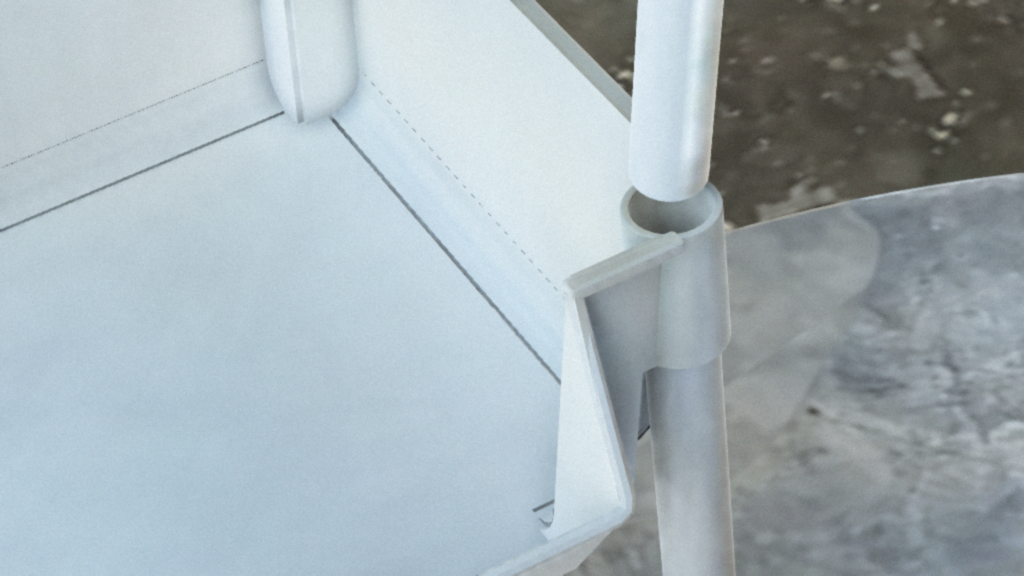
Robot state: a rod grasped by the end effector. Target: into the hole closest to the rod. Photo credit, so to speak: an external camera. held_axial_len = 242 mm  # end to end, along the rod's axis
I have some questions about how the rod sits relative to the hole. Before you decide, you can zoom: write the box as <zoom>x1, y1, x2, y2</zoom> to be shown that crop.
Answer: <zoom>500, 0, 820, 320</zoom>
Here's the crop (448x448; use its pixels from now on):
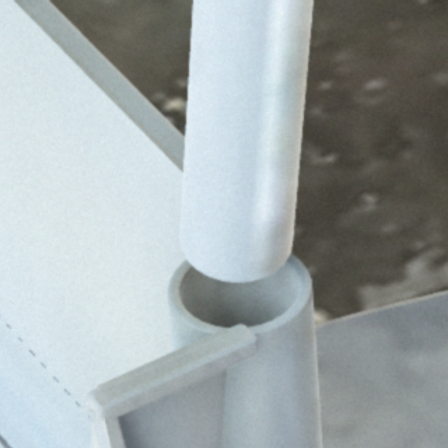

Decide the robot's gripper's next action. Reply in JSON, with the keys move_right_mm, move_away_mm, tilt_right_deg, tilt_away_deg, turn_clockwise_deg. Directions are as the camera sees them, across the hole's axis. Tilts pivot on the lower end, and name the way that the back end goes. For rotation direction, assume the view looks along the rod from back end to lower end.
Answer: {"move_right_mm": 0.0, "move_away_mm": -4.6, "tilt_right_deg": -6, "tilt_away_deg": 6, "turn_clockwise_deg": 0}

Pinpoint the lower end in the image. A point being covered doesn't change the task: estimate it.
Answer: (235, 242)

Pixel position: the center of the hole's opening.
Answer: (239, 287)

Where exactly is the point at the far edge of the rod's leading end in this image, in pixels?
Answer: (233, 201)

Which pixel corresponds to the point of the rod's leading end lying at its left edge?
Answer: (179, 242)

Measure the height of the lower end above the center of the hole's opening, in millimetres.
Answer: 3.6 mm

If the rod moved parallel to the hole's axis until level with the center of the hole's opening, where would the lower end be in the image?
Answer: (237, 263)
